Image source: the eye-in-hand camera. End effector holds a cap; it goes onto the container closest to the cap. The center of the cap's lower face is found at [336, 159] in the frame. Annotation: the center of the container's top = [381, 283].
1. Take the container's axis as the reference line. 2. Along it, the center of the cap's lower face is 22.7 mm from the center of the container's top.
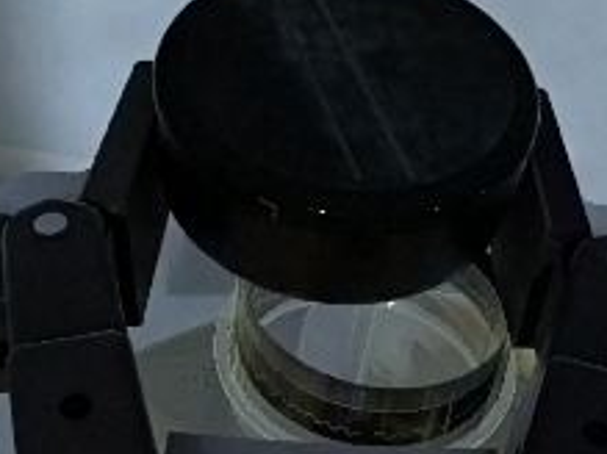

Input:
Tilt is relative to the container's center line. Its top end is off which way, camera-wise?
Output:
Toward the camera.
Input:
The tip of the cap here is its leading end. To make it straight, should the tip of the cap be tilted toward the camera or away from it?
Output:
The tip should be tilted 11.4° toward the camera.
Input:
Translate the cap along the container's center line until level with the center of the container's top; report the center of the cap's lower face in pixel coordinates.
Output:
[320, 266]
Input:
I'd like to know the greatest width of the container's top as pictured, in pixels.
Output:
287
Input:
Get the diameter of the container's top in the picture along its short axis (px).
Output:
196
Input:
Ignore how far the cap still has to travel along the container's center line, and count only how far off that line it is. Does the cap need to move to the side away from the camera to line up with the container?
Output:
No
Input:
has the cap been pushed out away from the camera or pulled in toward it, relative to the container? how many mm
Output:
pushed out away from the camera, 1.6 mm
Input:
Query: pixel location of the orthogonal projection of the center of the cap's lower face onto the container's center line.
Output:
[403, 176]
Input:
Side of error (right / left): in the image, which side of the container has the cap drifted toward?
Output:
Left
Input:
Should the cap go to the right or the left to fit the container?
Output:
It should go to the right.
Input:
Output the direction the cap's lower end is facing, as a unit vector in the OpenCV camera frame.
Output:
[-0.14, 0.69, 0.71]
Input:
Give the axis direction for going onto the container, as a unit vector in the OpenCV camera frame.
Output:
[-0.14, 0.82, 0.56]
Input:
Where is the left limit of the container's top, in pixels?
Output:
[239, 258]
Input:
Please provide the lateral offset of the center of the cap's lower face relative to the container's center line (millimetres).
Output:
10.8
